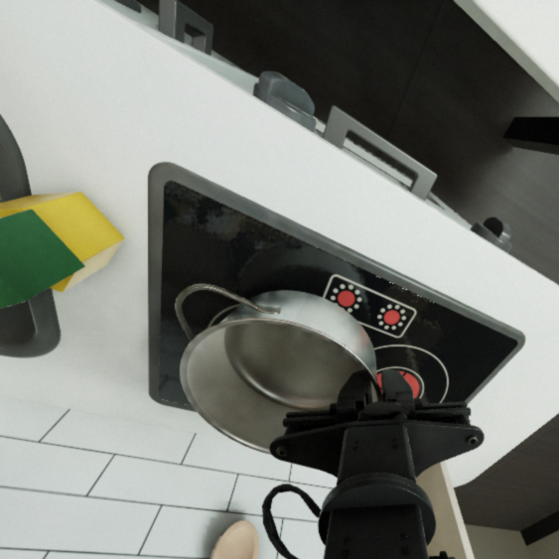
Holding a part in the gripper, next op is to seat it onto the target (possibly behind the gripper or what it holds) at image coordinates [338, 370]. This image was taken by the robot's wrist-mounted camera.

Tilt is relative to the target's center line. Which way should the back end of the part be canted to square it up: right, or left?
It should be canted right.
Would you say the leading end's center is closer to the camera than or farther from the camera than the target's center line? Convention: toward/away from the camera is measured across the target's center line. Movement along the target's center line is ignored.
Closer
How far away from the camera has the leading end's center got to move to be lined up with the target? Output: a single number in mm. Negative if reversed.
+24.3
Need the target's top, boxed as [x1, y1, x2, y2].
[157, 176, 521, 455]
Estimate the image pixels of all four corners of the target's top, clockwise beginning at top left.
(163, 176), (521, 342), (413, 455), (157, 398)
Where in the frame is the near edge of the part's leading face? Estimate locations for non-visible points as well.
(305, 295)
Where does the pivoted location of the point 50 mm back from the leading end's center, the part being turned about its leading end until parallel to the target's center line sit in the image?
(296, 403)
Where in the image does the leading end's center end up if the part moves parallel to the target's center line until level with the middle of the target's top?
(306, 344)
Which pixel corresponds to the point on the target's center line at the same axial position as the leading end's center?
(338, 381)
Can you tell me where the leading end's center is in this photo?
(304, 354)
